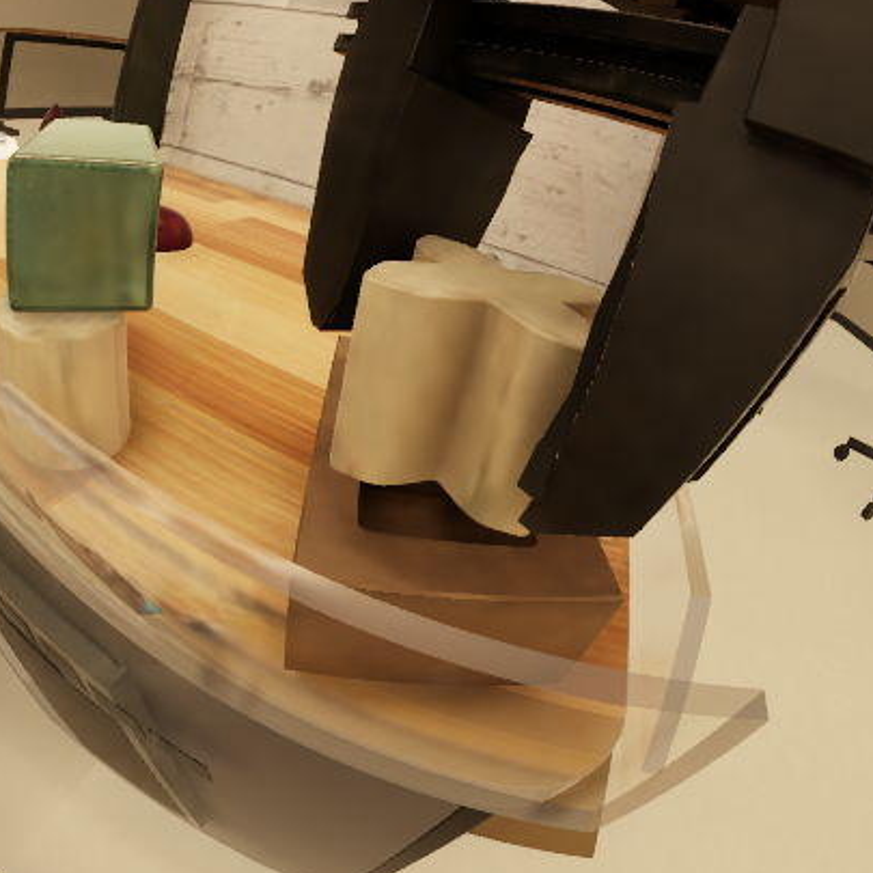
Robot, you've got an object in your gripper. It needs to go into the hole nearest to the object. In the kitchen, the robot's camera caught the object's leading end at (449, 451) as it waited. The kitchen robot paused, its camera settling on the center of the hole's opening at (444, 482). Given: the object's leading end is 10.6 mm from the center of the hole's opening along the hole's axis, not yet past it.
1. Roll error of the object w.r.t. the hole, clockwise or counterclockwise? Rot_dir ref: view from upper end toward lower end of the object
clockwise

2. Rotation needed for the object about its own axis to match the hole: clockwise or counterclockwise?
counterclockwise

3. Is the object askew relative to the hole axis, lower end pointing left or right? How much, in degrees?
0°

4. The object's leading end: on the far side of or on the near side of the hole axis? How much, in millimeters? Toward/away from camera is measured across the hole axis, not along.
near side, 6.4 mm

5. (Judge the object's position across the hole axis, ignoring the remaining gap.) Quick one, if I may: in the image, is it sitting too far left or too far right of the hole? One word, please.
left

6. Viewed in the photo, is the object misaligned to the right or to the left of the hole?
Left

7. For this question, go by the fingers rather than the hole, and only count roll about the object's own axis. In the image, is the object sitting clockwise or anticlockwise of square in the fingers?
anticlockwise
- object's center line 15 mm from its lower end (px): (479, 354)
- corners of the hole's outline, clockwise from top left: (364, 422), (508, 445), (540, 548), (356, 529)
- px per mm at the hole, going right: 6.5
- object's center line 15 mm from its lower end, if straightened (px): (480, 354)
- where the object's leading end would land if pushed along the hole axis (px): (430, 506)
